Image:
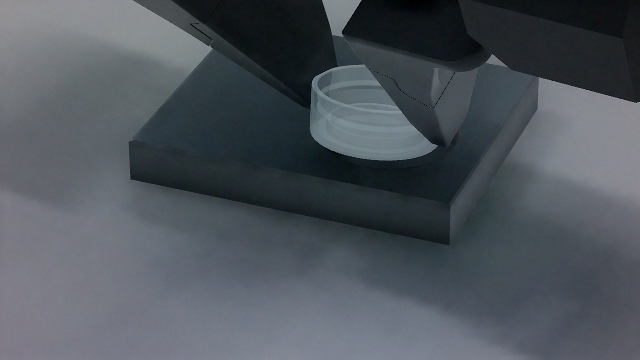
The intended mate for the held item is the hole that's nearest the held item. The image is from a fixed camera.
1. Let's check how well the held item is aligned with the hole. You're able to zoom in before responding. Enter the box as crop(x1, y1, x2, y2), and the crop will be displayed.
crop(200, 0, 550, 350)
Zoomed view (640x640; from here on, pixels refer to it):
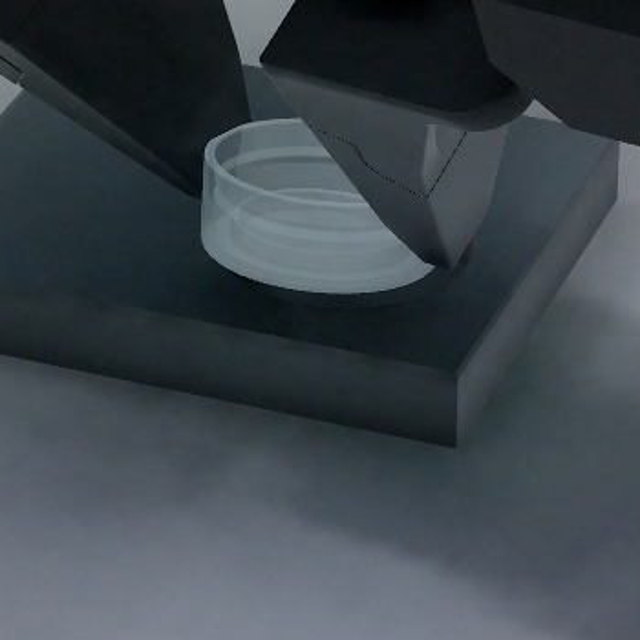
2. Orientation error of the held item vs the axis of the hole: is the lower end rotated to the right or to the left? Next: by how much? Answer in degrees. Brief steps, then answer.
Lower end at [319, 250]
10 mm back along its center line: [326, 174]
If it were straight, that would be at [319, 179]
The difference has a component of 6.4 px to the right
At about 8.21 px/mm, that's 6.4 / 8.21 = 0.8 mm
Its top leans asin(0.8 / 10) = 5° that way, so its lower end points to the left
Final answer: 5 degrees left
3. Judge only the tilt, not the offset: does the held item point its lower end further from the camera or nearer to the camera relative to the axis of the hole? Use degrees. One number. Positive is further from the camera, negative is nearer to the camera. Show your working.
If it were straight, the held item would be seen about 60° from end-on
It's seen about 69° from end-on
Its top leans 69 - 60 = 9° further from the camera, so its lower end points nearer to the camera
Final answer: -9
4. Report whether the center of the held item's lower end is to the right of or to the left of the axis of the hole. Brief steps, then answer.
Lower end at [319, 250], hole at [345, 241]
Gap along the axis ≈ 3.7 mm
Pushed straight in, it lands at [319, 276]
Its miss has a component of 25.5 px to the left
Scale that way ≈ 8.06 px/mm
Offset = 25.5 / 8.06 = 3.2 mm
Final answer: left
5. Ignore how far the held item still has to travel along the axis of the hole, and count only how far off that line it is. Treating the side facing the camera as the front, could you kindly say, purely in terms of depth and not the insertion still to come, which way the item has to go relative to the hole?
Toward the back
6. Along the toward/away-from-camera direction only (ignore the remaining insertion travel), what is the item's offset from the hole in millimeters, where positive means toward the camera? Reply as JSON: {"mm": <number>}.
{"mm": 8.6}
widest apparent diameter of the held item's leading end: 238 px
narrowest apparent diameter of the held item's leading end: 86 px
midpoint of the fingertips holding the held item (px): [325, 208]
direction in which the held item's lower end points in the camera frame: [-0.08, 0.92, 0.38]
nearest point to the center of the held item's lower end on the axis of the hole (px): [345, 215]
